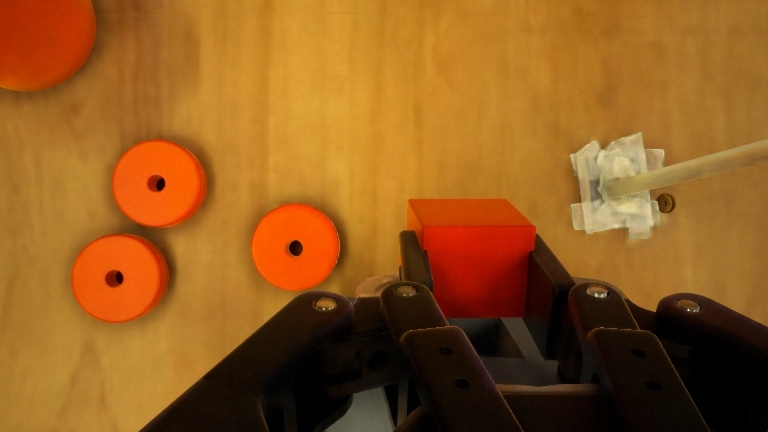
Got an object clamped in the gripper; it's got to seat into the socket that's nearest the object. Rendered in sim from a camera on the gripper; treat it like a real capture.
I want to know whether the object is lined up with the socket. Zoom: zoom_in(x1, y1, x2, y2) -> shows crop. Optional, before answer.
zoom_in(310, 182, 560, 432)
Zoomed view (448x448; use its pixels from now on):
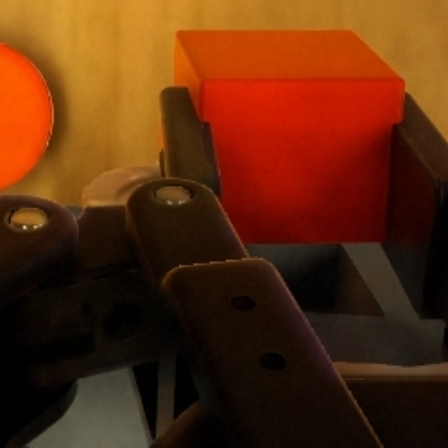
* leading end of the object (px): [274, 204]
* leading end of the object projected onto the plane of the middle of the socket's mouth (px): [265, 285]
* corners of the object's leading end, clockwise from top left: [171, 169], [342, 167], [397, 244], [191, 247]

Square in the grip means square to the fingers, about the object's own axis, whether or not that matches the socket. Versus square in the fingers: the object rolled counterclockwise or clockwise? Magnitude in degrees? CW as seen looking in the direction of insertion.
counterclockwise, 2°
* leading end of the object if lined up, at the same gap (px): [276, 192]

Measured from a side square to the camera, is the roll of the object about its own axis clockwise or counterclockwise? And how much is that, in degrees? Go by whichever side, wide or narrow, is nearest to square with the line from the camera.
counterclockwise, 13°
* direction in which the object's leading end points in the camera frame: [-0.01, 0.96, 0.27]

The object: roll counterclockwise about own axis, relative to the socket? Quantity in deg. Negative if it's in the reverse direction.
2

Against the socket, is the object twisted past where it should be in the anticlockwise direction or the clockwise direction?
anticlockwise
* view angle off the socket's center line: 69°

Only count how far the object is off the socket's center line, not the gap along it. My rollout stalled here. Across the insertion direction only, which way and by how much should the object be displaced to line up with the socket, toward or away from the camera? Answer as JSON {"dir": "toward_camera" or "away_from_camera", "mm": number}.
{"dir": "away_from_camera", "mm": 7}

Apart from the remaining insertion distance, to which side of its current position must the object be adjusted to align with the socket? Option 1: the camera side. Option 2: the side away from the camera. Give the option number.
2
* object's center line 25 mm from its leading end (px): [281, 69]
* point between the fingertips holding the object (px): [280, 137]
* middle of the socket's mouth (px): [268, 270]

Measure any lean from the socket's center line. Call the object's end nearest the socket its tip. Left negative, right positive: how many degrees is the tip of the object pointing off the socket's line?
3°

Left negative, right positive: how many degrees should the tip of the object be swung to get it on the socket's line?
-3°

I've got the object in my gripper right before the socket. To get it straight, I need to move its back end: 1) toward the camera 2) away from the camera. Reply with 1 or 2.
2
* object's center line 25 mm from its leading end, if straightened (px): [288, 66]
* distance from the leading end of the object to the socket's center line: 7 mm
